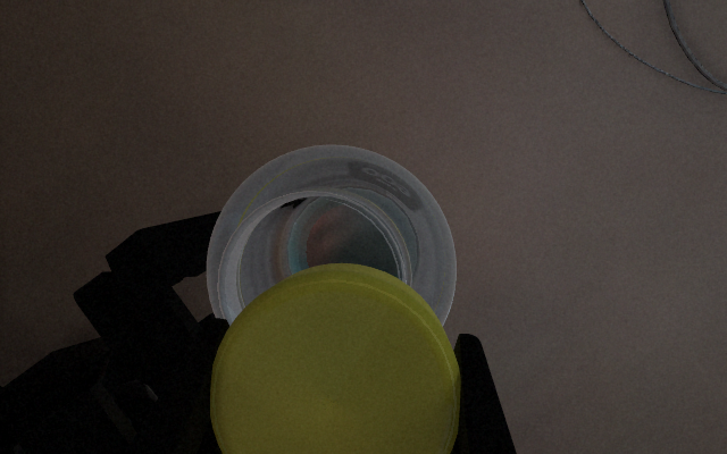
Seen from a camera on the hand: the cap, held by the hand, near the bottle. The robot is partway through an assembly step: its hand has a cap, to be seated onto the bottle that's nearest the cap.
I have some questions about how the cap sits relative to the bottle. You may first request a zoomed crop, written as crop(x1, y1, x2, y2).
crop(160, 34, 580, 454)
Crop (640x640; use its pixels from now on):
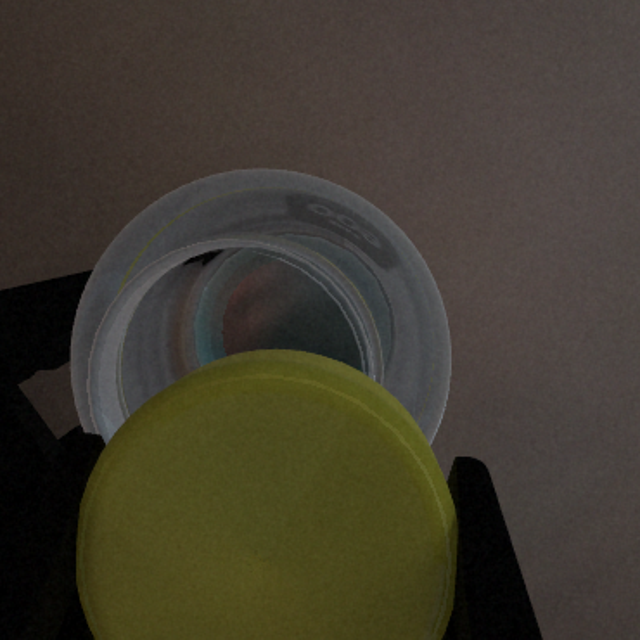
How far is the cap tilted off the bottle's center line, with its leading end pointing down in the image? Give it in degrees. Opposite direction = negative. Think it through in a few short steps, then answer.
Leading end at [277, 516]
10 mm back along its center line: [270, 539]
If it were straight, that would be at [271, 536]
The difference has a component of 2.5 px down in the image
At about 8.85 px/mm, that's 2.5 / 8.85 = 0.3 mm
Its rear end leans asin(0.3 / 10) = 2° that way, so its leading end points up in the image
So: -2
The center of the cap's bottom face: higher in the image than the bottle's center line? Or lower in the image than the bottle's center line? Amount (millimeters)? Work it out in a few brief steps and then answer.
Leading end at [277, 516], bottle at [230, 382]
Gap along the axis ≈ 3.6 mm
Pushed straight on, it lands at [279, 509]
Its miss has a component of 126.7 px down in the image
Scale that way ≈ 7.84 px/mm
Offset = 126.7 / 7.84 = 16.2 mm
So: lower, 16.2 mm
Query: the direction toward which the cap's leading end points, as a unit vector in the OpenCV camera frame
[0.04, -0.02, 1.00]
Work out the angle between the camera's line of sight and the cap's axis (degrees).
15°
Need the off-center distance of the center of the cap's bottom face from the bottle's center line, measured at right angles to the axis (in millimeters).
17.3 mm
